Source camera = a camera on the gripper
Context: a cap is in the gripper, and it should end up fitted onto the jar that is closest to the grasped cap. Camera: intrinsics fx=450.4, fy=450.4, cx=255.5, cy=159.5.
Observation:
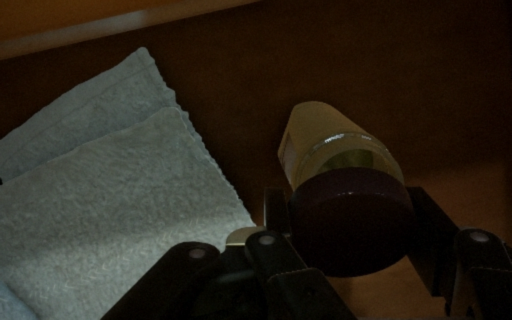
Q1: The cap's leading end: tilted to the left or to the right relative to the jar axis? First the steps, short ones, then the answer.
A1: Leading end at [345, 212]
10 mm back along its center line: [350, 235]
If it were straight, that would be at [353, 224]
The difference has a component of 1.8 px to the left
At about 2.97 px/mm, that's 1.8 / 2.97 = 0.6 mm
Its tail end leans asin(0.6 / 10) = 3° that way, so its leading end points to the right
Final answer: Right
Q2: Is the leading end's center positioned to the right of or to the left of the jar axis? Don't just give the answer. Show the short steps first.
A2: Leading end at [345, 212], jar at [354, 192]
Gap along the axis ≈ 12.9 mm
Pushed straight on, it lands at [336, 199]
Its miss has a component of 17.5 px to the left
Scale that way ≈ 2.61 px/mm
Offset = 17.5 / 2.61 = 6.7 mm
Final answer: Left
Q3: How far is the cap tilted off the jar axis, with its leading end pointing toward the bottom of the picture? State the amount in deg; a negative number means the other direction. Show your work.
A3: Leading end at [345, 212]
10 mm back along its center line: [350, 235]
If it were straight, that would be at [353, 224]
The difference has a component of 11.6 px toward the bottom of the picture
At about 2.77 px/mm, that's 11.6 / 2.77 = 4.2 mm
Its tail end leans asin(4.2 / 10) = 25° that way, so its leading end points toward the top of the picture
Final answer: -25
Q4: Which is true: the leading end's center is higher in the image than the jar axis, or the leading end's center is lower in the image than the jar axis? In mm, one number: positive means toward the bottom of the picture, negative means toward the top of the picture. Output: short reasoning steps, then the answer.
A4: Leading end at [345, 212], jar at [354, 192]
Gap along the axis ≈ 12.9 mm
Pushed straight on, it lands at [336, 199]
Its miss has a component of 6.2 px toward the bottom of the picture
Scale that way ≈ 2.49 px/mm
Offset = 6.2 / 2.49 = 2.5 mm
Final answer: +2.5
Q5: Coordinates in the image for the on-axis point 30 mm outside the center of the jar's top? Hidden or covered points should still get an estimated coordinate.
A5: [381, 226]
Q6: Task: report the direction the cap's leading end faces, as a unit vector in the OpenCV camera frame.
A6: [0.00, -0.66, 0.75]
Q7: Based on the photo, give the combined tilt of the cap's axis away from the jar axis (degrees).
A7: 25°
